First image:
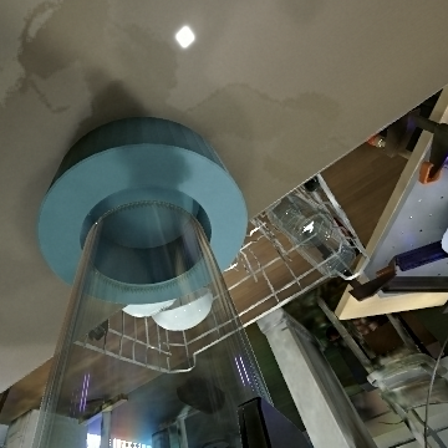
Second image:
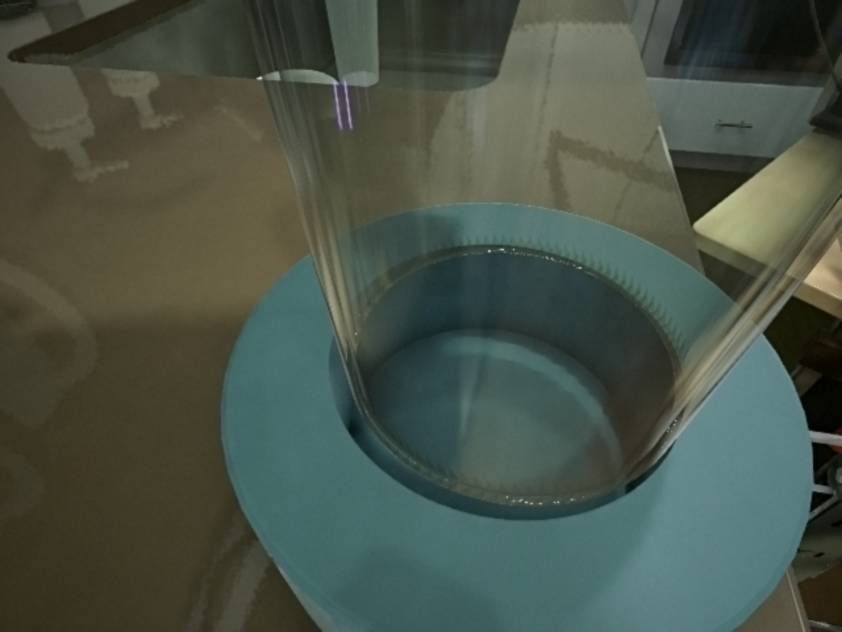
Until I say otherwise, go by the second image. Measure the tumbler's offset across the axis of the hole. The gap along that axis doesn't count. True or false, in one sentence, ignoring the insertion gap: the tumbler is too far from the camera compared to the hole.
False, it is not too far from the camera.
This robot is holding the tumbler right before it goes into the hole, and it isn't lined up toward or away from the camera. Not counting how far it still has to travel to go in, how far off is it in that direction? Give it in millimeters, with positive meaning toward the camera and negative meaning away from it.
+2.4 mm
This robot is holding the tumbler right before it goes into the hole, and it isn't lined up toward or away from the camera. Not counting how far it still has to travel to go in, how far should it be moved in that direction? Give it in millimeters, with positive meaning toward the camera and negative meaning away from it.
-2.4 mm
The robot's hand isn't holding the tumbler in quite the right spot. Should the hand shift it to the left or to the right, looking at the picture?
It should shift it to the left.
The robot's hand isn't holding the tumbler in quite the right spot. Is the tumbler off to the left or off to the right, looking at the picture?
It's off to the right.
